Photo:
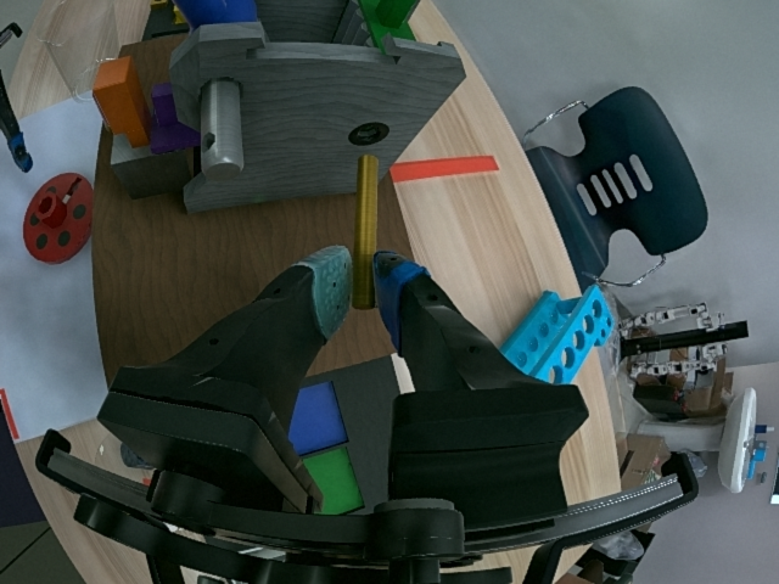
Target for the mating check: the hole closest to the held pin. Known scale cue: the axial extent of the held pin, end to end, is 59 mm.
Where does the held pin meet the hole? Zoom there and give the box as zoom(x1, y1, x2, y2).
zoom(290, 80, 450, 240)
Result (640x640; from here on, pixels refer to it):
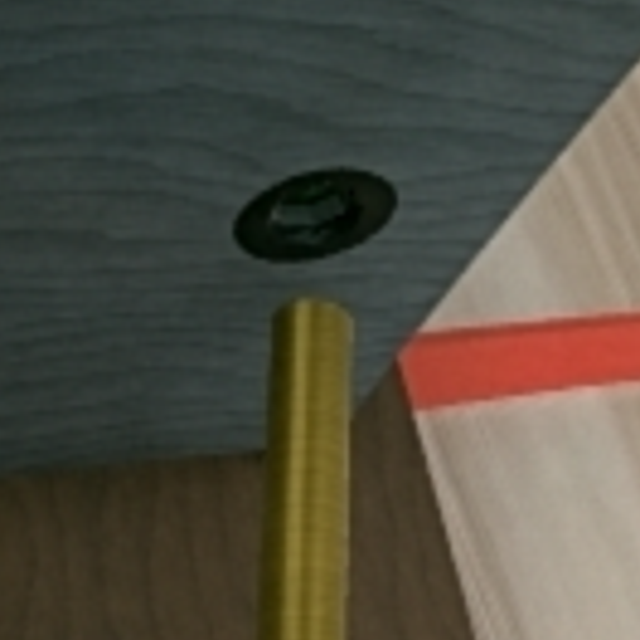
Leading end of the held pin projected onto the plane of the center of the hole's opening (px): (283, 199)
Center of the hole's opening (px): (316, 216)
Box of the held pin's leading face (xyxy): [271, 294, 352, 340]

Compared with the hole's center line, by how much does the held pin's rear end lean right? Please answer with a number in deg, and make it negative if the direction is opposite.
-12

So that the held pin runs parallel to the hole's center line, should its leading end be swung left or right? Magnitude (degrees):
Left, 12°

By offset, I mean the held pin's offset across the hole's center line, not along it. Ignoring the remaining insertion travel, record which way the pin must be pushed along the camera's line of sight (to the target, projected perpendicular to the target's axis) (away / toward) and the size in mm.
Away, 4.7 mm

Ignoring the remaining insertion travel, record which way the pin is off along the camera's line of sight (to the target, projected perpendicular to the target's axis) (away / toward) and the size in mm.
Toward, 4.7 mm
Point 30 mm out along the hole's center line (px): (377, 464)
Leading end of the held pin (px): (311, 318)

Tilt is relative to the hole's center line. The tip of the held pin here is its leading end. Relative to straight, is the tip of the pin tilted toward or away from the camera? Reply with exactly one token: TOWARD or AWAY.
AWAY

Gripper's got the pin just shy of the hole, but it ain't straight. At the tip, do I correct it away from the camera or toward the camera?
Toward

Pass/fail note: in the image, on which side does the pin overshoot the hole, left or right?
Left

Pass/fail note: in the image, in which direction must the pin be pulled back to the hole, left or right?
Right
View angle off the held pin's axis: 55°
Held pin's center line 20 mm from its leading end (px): (305, 493)
